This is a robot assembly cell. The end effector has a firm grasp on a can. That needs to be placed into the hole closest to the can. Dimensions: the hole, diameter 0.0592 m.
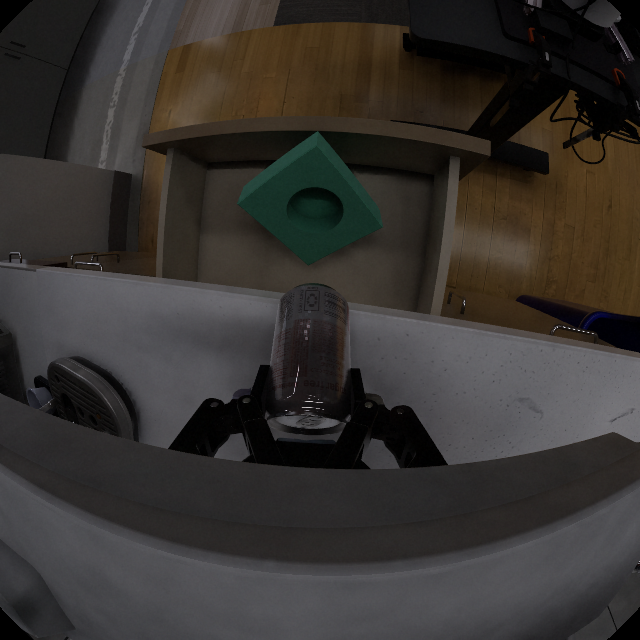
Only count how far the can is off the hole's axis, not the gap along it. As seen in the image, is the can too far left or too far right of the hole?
Too far right
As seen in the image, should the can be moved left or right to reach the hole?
Left
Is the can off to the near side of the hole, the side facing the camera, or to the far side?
far
